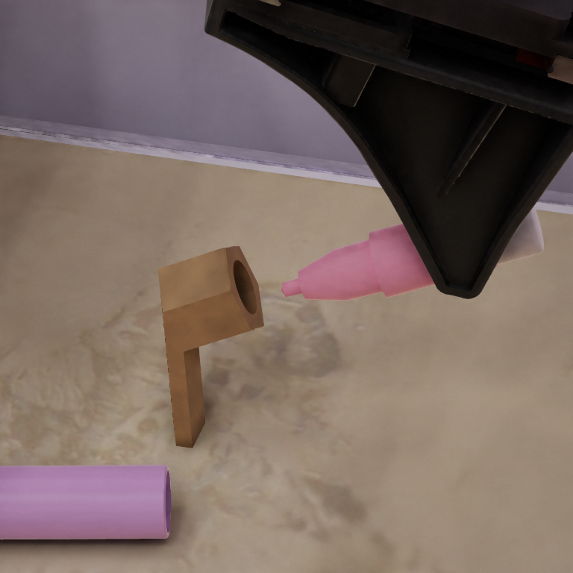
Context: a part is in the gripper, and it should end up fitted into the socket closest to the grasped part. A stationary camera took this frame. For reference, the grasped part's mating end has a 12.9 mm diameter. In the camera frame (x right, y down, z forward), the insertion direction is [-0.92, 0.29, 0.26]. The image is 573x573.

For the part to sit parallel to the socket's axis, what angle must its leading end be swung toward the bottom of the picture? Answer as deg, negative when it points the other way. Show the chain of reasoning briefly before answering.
Leading end at (281, 290)
50 mm back along its center line: (441, 248)
If it were straight, that would be at (439, 240)
The difference has a component of 7.5 px toward the bottom of the picture
At about 3.43 px/mm, that's 7.5 / 3.43 = 2.2 mm
Its tail end leans asin(2.2 / 50) = 3° that way, so its leading end points toward the top of the picture
Answer: 3

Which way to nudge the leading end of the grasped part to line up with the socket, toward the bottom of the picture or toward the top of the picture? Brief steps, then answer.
Leading end at (281, 290), socket at (245, 287)
Gap along the axis ≈ 10.8 mm
Pushed straight in, it lands at (248, 301)
Its miss has a component of 14.4 px toward the bottom of the picture
Scale that way ≈ 3.33 px/mm
Offset = 14.4 / 3.33 = 4.3 mm
Answer: up

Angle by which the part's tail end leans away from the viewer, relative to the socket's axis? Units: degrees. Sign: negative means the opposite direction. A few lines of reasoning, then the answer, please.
If it were straight, the part would be seen about 75° from end-on
It's seen about 76° from end-on
Its tail end leans 76 - 75 = 1° away from the viewer, so its leading end points toward the viewer
Answer: 1

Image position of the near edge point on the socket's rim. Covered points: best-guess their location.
(237, 289)

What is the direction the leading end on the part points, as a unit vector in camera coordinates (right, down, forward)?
[-0.94, 0.25, 0.24]
